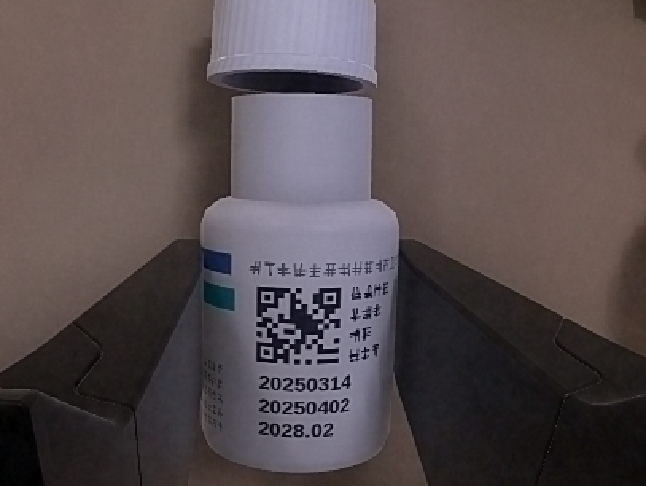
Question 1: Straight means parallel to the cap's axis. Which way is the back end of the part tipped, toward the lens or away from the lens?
Away from the lens
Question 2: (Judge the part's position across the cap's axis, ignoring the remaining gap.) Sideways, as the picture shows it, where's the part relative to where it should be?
Too far right
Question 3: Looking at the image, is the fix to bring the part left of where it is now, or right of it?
The fix is to bring it left.
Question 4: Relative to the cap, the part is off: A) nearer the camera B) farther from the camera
A
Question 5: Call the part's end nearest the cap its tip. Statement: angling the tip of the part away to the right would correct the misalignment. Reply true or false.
true
